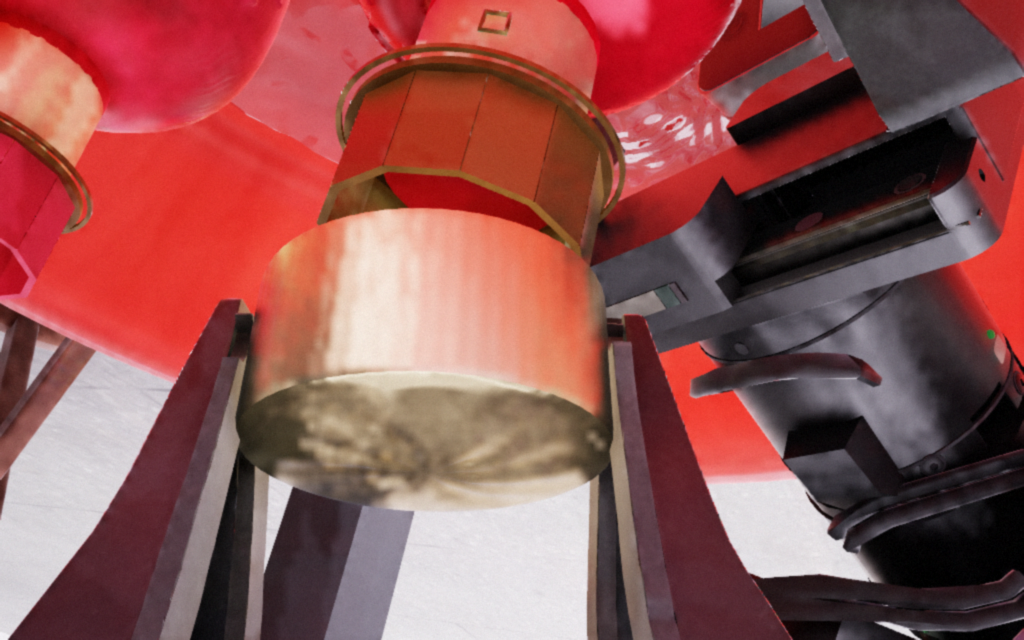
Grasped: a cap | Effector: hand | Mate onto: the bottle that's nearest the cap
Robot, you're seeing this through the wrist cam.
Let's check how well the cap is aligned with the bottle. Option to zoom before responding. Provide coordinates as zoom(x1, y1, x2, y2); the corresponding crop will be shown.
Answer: zoom(230, 0, 800, 570)
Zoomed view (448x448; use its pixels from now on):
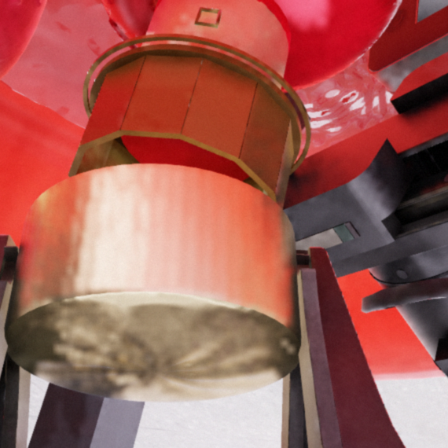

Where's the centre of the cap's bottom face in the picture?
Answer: [161, 240]

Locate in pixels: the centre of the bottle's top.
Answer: [173, 201]

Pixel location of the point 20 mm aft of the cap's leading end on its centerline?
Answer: [155, 345]

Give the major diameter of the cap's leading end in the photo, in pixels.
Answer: 270 px

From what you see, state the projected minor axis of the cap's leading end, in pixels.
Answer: 135 px

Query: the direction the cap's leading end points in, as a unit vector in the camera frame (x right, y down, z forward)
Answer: [0.01, -0.87, 0.49]

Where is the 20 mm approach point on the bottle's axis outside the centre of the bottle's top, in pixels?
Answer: [148, 291]

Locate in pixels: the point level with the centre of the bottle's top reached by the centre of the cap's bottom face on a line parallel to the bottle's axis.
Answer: [177, 183]

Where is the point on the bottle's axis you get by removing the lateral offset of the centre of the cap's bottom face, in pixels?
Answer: [157, 256]

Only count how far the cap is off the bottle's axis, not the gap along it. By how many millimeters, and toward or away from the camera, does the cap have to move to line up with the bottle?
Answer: 6 mm away from the camera.

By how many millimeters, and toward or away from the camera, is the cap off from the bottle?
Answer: 6 mm toward the camera.

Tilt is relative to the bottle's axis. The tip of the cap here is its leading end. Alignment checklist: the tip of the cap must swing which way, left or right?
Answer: right

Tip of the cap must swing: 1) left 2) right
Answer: 2

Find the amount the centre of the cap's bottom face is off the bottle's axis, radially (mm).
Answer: 6 mm
